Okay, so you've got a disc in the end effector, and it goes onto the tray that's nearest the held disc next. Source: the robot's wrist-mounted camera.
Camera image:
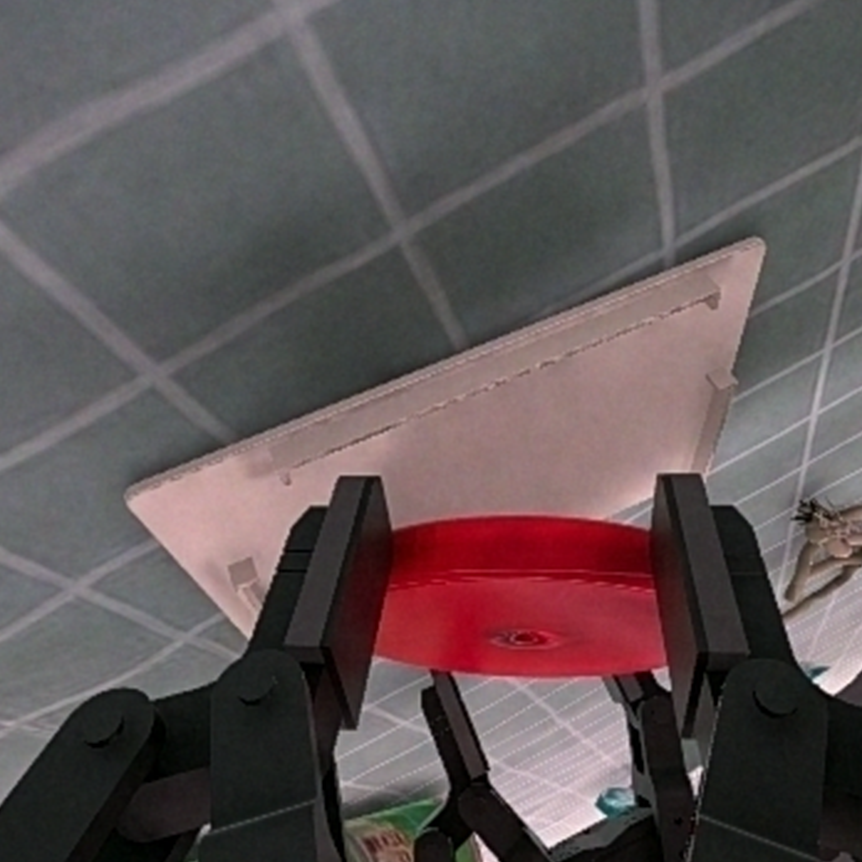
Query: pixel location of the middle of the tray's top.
[485, 487]

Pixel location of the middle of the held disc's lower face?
[525, 588]

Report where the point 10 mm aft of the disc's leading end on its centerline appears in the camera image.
[525, 629]

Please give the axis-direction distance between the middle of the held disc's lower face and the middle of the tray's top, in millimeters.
25.9 mm

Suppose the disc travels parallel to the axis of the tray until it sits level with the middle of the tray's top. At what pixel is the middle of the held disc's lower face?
[482, 504]

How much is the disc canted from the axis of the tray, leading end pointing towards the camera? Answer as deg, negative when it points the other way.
1

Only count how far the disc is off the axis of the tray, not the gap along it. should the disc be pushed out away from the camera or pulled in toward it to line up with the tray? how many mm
pulled in toward the camera, 7.3 mm

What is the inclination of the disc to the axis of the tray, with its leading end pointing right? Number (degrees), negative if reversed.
27

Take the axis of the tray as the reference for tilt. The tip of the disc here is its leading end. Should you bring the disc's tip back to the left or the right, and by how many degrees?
The left, 27°

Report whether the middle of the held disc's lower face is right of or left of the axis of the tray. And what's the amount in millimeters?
Left, 2.8 mm

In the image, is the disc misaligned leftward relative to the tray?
Yes
